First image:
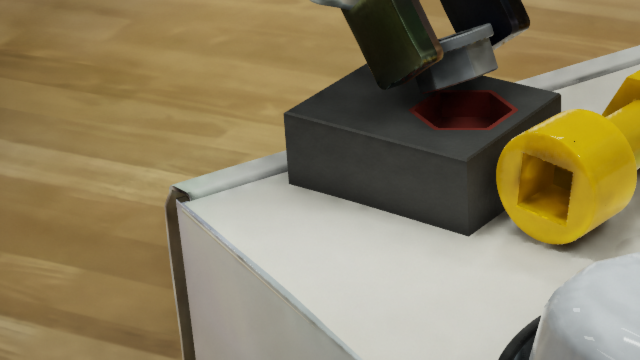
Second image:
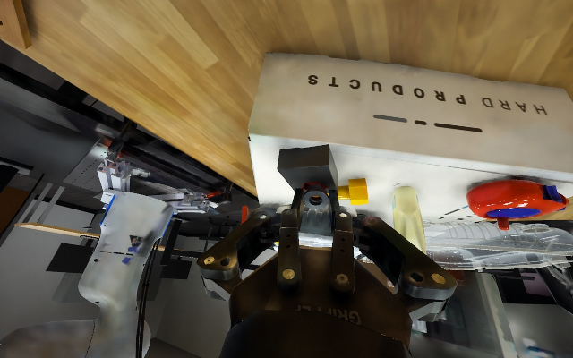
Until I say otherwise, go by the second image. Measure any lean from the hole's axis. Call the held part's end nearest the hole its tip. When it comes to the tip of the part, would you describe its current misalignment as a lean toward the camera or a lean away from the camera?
Away
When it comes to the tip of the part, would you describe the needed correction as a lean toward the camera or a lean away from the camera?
Toward
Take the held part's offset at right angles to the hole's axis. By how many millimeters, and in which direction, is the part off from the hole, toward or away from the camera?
3.1 mm toward the camera
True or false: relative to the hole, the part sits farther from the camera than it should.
False
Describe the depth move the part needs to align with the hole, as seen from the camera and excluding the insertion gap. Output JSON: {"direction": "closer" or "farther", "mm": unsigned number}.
{"direction": "farther", "mm": 3.1}
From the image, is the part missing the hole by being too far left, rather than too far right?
No
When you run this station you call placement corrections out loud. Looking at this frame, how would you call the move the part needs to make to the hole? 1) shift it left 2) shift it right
1
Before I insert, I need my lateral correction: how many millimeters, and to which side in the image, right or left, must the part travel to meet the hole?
1.9 mm, left
